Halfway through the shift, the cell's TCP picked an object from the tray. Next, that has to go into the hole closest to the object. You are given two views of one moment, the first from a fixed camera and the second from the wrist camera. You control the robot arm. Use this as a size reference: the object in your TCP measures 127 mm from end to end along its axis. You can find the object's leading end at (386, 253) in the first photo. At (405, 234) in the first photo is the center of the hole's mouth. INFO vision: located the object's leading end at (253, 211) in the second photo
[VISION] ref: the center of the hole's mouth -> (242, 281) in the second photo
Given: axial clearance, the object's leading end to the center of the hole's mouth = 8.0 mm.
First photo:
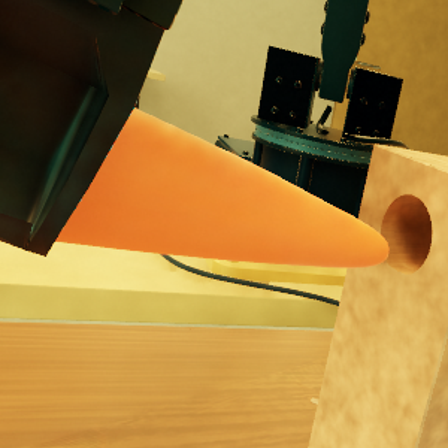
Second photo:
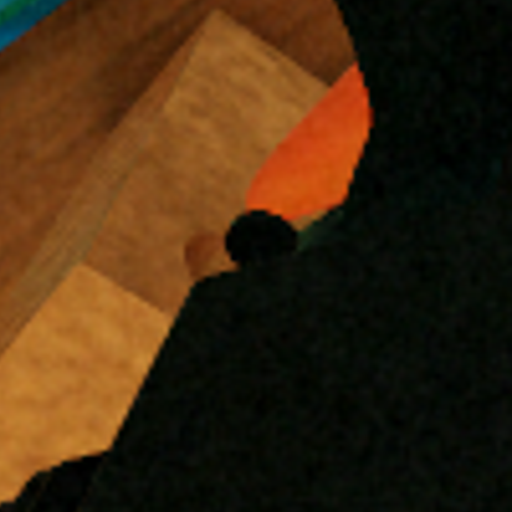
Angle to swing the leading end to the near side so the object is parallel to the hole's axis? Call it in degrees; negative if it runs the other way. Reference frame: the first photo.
-9
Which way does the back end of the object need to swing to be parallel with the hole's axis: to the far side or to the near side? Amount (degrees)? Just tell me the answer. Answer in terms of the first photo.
near side, 9°
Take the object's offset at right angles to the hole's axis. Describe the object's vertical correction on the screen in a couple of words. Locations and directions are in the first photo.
Move it up
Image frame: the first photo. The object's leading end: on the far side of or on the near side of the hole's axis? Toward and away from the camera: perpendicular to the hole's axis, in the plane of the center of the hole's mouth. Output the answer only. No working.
near side
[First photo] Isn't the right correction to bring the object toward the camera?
No
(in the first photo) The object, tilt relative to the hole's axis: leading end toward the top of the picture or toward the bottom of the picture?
down
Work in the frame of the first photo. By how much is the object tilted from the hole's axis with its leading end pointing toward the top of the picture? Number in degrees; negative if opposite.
-12
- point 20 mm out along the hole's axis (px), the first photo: (333, 230)
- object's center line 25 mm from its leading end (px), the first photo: (282, 225)
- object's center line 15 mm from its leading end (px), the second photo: (332, 154)
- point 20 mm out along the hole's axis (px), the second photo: (330, 177)
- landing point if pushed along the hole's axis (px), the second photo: (218, 252)
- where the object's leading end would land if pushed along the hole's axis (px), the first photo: (413, 253)
